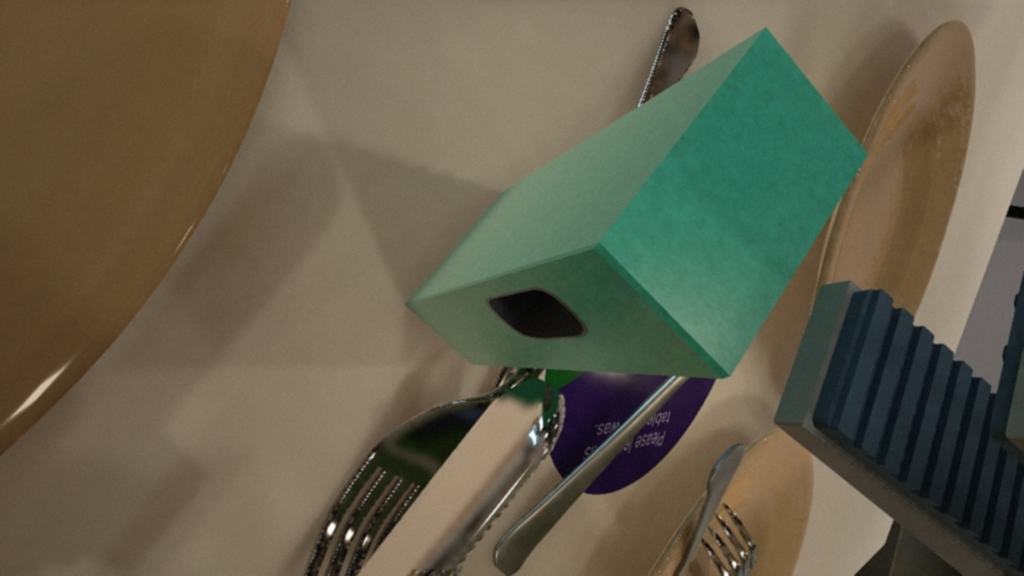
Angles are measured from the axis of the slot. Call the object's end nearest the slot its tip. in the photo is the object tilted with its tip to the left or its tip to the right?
right
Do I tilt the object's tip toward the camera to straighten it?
No.
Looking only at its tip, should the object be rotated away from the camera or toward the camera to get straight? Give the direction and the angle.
Away from the camera, 9°
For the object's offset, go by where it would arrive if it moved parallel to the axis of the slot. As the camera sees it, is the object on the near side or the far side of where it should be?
the far side
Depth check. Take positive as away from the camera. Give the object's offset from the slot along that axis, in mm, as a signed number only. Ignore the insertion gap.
+3
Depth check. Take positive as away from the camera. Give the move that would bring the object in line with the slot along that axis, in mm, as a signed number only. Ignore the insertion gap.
-3
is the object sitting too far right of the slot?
yes
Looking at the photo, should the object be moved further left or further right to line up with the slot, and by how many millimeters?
Further left, 8 mm
